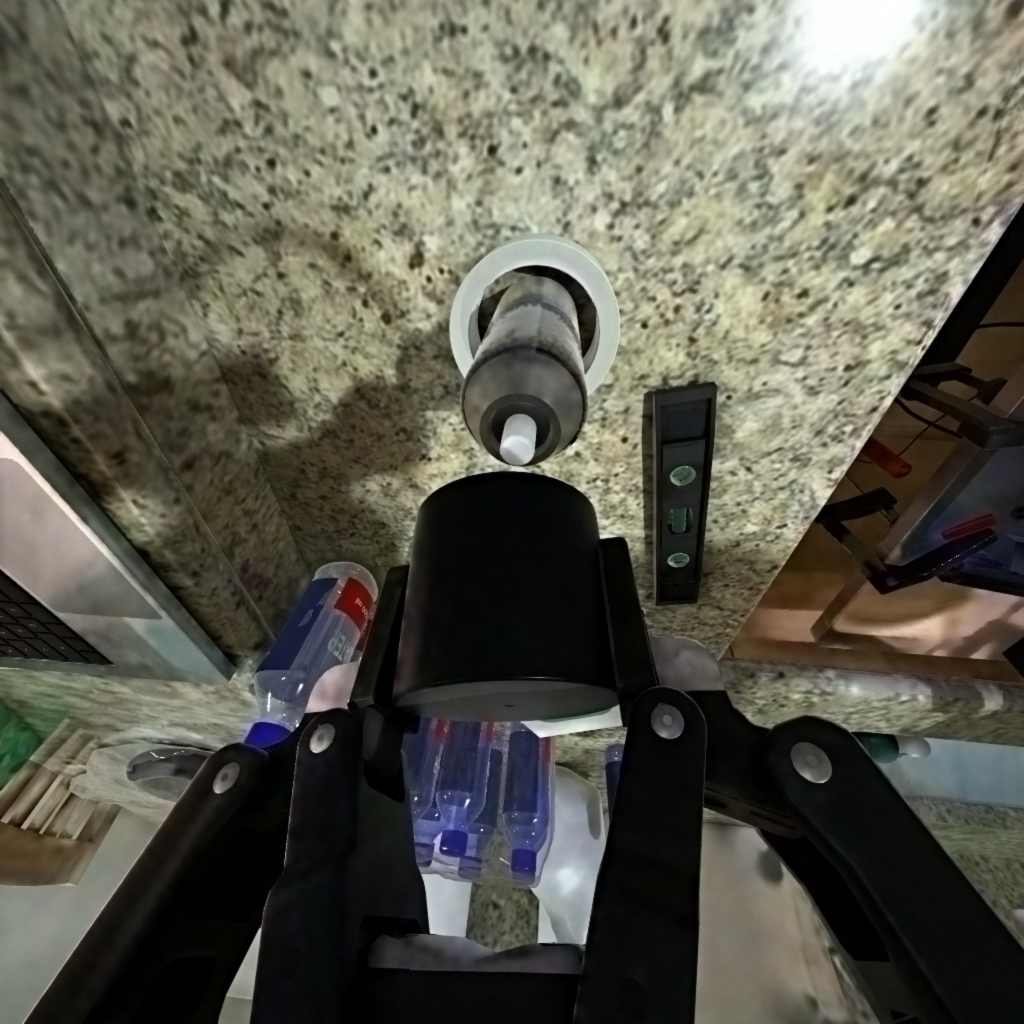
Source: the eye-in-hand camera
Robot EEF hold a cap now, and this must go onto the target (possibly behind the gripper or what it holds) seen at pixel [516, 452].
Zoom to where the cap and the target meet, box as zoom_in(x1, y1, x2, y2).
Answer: zoom_in(330, 340, 680, 690)
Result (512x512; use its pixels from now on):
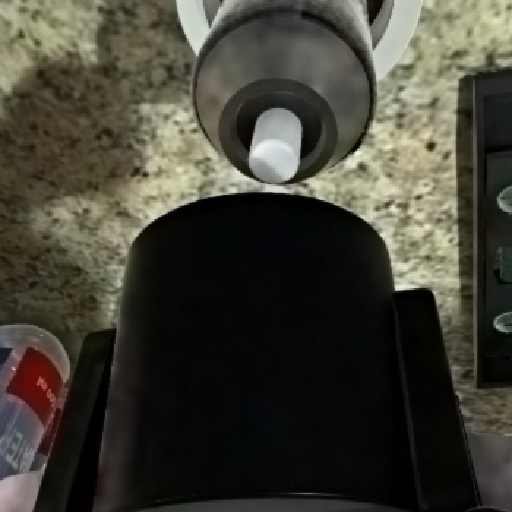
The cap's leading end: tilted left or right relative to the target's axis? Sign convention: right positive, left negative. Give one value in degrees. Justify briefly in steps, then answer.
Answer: Leading end at [258, 275]
30 mm back along its center line: [261, 425]
If it were straight, that would be at [240, 401]
The difference has a component of 25.0 px right
At about 6.1 px/mm, that's 25.0 / 6.1 = 4.1 mm
Its back end leans asin(4.1 / 30) = 8° that way, so its leading end points left
So: -8
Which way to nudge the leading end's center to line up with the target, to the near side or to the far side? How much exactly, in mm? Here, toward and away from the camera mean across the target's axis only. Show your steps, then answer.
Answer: Leading end at [258, 275], target at [273, 164]
Gap along the axis ≈ 32.1 mm
Pushed straight on, it lands at [271, 185]
Its miss has a component of 20.8 px to the far side
Scale that way ≈ 3.6 px/mm
Offset = 20.8 / 3.6 = 5.8 mm
So: 5.8 mm to the near side
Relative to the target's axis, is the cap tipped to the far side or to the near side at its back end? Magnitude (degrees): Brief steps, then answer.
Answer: Leading end at [258, 275]
30 mm back along its center line: [261, 425]
If it were straight, that would be at [240, 401]
The difference has a component of 27.0 px to the far side
At about 3.59 px/mm, that's 27.0 / 3.59 = 7.5 mm
Its back end leans asin(7.5 / 30) = 14° that way, so its leading end points to the near side
So: 14° to the far side
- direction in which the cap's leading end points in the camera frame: [-0.02, -0.82, 0.57]
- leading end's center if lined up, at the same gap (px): [260, 253]
